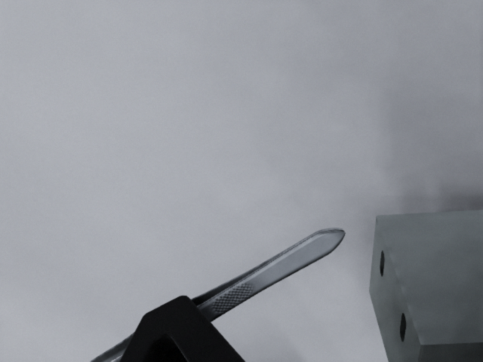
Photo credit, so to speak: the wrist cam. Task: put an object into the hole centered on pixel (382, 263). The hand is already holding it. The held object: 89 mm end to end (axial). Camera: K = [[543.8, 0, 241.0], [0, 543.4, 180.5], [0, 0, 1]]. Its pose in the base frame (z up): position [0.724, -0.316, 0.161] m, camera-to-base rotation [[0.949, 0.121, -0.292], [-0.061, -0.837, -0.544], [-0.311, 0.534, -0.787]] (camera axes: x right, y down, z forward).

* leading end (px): [343, 230]
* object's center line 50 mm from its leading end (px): [191, 317]
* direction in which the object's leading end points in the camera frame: [0.86, -0.50, -0.05]
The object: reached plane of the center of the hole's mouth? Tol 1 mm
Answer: no
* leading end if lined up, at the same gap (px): [346, 265]
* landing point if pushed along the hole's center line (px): [379, 229]
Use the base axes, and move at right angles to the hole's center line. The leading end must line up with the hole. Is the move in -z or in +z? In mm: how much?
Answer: +z, 6 mm
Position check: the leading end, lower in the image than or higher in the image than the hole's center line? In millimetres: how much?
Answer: higher, 10 mm
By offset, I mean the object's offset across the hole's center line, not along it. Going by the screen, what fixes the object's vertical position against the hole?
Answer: Bring it lower
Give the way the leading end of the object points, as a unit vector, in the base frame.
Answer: [0.78, 0.39, -0.49]
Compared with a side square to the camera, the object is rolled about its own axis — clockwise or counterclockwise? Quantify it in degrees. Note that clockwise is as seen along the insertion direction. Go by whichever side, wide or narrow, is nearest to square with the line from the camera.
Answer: clockwise, 31 degrees
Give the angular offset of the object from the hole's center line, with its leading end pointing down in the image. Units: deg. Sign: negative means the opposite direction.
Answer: -26
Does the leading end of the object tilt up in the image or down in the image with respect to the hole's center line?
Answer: up
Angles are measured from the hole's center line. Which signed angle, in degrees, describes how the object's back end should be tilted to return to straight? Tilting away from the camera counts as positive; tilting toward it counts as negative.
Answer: -6°
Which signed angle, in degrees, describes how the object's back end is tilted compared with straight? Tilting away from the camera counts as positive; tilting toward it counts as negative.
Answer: +6°
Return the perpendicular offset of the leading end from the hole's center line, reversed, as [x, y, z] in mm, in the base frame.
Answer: [2.0, -7.4, 5.9]
